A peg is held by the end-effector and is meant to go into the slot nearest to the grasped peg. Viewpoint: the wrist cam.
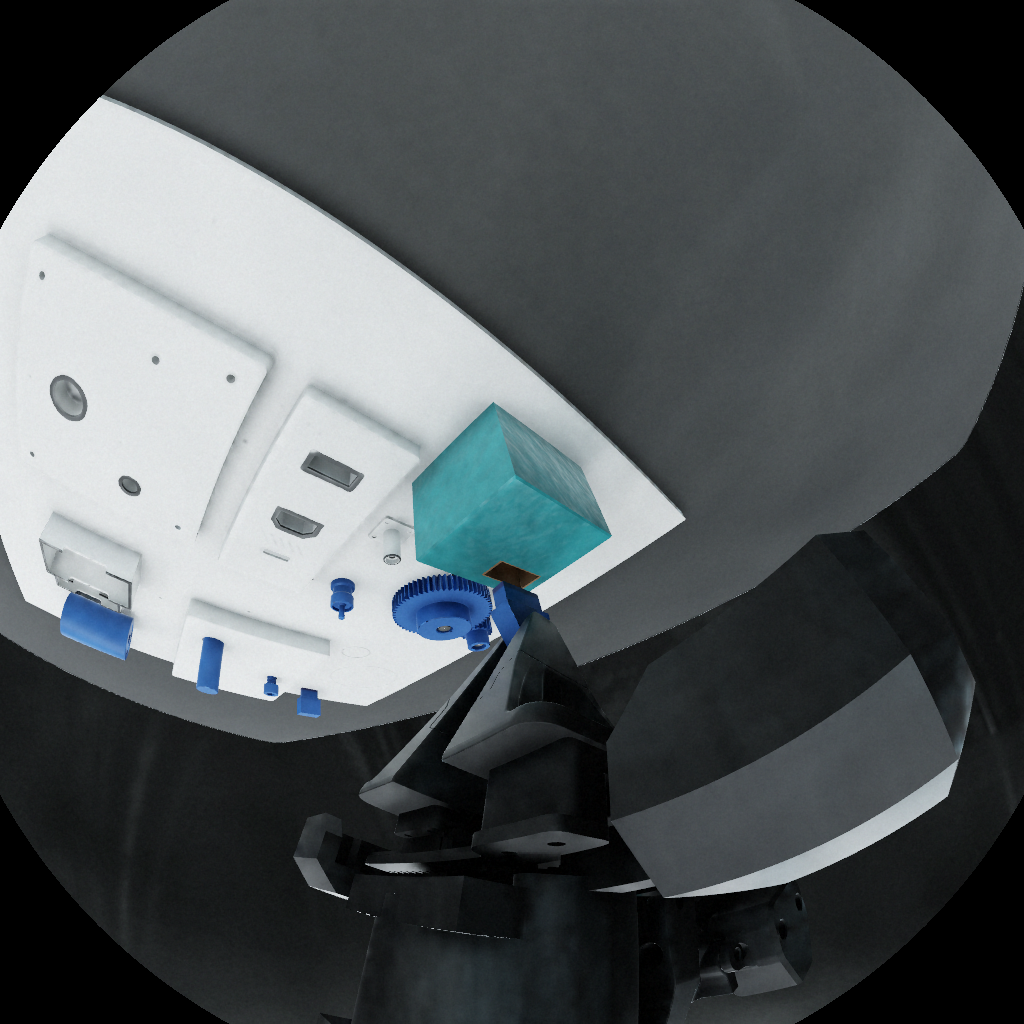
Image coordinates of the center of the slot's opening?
(512, 575)

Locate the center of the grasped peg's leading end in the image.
(515, 592)

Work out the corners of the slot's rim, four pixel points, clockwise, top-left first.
(484, 574), (502, 561), (539, 576), (521, 588)

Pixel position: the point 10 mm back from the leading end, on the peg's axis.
(520, 613)

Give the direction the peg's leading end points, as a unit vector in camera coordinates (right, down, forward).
[-0.18, -0.66, 0.73]

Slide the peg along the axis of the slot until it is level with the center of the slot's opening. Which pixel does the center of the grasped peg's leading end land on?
(510, 571)

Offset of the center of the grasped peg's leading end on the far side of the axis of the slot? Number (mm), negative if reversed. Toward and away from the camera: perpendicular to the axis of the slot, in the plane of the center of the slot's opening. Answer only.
-3.5

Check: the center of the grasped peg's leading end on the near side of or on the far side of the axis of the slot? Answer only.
Near side

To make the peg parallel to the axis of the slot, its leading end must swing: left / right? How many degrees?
Left, 0.1°

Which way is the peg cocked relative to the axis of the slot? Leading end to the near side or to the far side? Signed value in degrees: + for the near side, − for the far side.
-7.0

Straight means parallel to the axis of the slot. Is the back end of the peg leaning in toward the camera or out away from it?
toward
